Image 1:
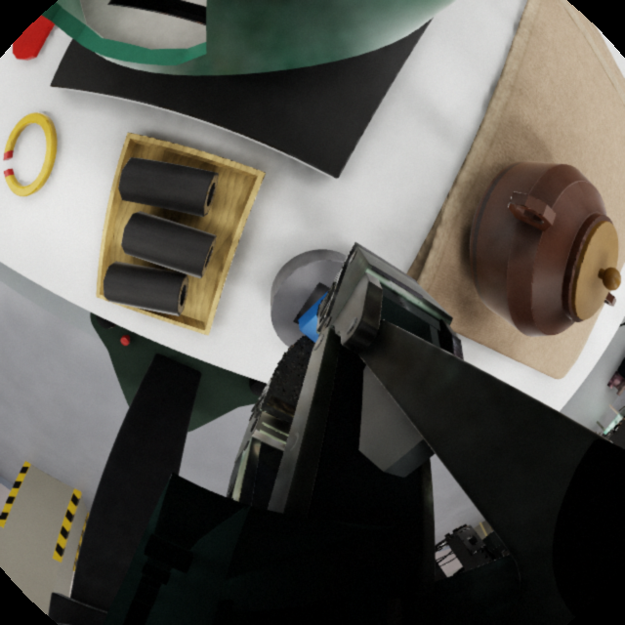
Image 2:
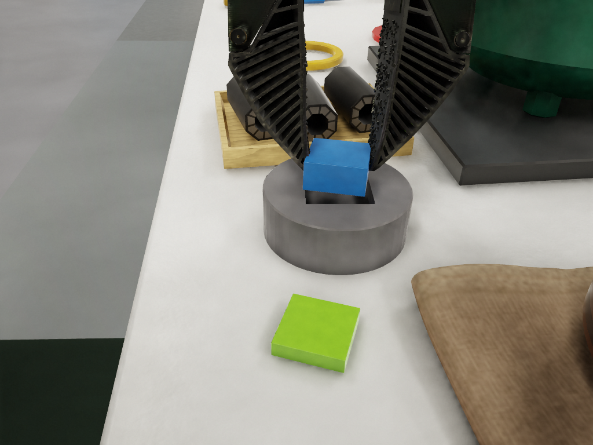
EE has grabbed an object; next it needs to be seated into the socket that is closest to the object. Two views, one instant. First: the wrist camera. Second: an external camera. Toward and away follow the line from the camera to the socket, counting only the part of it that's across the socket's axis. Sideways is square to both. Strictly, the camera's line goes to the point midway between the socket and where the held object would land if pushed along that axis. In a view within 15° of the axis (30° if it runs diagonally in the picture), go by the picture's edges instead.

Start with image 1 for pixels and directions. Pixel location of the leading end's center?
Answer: (329, 318)
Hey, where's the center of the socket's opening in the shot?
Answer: (326, 312)
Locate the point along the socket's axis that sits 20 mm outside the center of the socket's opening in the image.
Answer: (333, 331)
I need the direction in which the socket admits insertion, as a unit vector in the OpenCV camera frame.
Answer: [-0.14, -0.47, 0.87]
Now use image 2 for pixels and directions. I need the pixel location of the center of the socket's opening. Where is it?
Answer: (337, 185)
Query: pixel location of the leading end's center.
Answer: (337, 179)
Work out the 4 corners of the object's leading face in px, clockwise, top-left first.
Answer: (312, 163), (369, 169), (364, 197), (302, 190)
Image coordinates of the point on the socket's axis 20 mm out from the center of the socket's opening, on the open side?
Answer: (340, 141)
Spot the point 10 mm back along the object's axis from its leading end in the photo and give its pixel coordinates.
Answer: (338, 156)
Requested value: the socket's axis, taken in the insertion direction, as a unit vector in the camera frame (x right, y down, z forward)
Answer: [-0.02, 0.82, 0.58]
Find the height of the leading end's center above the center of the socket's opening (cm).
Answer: 0.4
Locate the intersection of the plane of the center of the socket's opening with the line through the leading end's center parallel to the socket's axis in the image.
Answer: (336, 187)
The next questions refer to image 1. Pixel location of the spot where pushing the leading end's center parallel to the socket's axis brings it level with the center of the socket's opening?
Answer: (327, 314)
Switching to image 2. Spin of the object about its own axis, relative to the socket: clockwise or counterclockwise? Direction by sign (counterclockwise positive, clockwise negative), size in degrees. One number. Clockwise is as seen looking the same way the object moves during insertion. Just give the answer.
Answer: -12.3
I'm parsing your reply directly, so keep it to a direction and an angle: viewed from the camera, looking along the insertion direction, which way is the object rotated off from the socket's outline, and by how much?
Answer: clockwise 12.3°
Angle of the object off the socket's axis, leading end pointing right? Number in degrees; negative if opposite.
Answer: -0.4
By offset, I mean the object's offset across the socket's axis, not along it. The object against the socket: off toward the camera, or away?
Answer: toward the camera
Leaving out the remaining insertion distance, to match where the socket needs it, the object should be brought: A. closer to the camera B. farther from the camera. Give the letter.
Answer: B
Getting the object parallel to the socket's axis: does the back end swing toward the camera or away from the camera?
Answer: toward
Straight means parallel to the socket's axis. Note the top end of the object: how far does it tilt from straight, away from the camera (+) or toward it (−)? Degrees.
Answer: 3.4°
